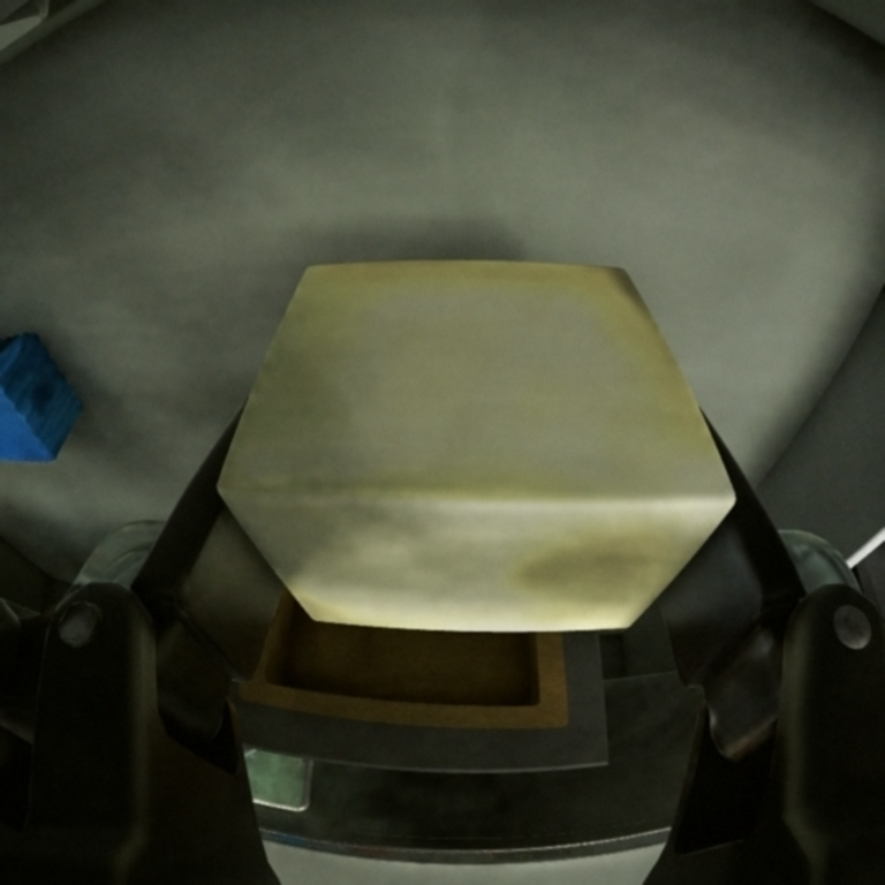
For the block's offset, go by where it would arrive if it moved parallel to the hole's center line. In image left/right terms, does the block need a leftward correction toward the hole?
Yes

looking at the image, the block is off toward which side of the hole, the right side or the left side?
the right side

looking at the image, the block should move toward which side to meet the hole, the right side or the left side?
the left side

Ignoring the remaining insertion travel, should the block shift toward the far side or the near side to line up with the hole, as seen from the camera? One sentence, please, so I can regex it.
It should shift toward the near side.

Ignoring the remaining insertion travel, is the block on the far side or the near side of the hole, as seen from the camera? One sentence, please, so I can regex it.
It is on the far side.

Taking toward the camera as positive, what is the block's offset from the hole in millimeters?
-5.8 mm
